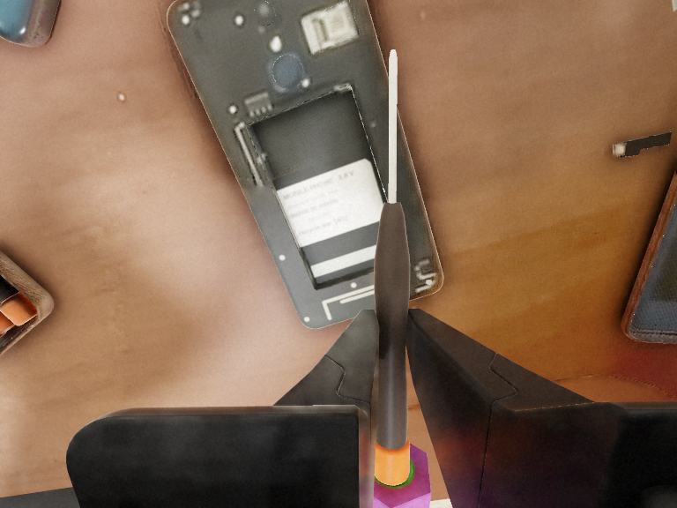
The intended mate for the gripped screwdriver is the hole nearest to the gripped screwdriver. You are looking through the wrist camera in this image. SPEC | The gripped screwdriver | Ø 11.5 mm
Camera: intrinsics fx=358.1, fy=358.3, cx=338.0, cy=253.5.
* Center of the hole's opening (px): (390, 466)
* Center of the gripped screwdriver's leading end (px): (390, 472)
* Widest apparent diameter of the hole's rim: 45 px
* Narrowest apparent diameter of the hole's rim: 37 px
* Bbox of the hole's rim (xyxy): [369, 447, 412, 486]
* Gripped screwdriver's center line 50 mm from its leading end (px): (391, 323)
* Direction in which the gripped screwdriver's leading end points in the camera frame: [0.03, 0.98, 0.20]
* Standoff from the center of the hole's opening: 2.1 mm
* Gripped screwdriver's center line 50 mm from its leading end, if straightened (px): (405, 335)
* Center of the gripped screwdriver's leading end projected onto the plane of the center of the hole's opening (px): (390, 477)

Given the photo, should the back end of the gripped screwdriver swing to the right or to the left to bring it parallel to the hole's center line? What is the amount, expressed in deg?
Right, 5°

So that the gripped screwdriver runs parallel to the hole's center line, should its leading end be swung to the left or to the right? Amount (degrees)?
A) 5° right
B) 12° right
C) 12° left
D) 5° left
D

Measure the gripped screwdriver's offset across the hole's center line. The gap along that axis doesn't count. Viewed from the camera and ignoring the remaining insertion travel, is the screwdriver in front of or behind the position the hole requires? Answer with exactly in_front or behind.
in_front

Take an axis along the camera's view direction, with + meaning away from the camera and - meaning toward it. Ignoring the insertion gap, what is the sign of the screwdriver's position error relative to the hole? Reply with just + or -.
-

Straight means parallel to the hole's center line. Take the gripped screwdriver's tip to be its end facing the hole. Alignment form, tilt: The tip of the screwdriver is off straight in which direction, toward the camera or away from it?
The tip is off straight by 7° toward the camera.

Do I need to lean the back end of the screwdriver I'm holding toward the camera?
Yes.
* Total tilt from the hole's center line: 9°
